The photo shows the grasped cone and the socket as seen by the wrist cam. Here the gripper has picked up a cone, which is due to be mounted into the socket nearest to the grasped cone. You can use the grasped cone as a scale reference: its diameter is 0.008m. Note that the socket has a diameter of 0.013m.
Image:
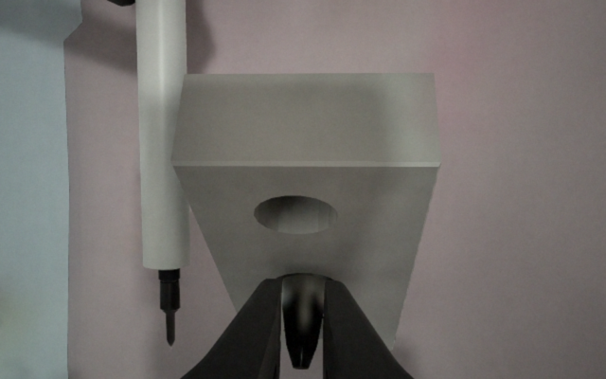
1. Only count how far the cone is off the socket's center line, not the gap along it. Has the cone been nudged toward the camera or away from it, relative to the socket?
Toward it

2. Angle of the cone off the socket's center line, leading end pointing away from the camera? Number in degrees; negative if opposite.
-5

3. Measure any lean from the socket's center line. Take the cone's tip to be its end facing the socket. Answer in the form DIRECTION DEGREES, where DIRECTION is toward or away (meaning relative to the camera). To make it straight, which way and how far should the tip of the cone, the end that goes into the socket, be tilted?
away 5
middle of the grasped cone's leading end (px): [304, 279]
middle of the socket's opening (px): [305, 285]
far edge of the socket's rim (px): [304, 297]
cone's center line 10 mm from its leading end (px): [302, 333]
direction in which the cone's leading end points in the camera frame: [0.04, -0.91, 0.41]
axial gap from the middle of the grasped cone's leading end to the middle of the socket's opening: 1 mm
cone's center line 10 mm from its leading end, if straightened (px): [302, 332]
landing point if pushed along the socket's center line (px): [304, 275]
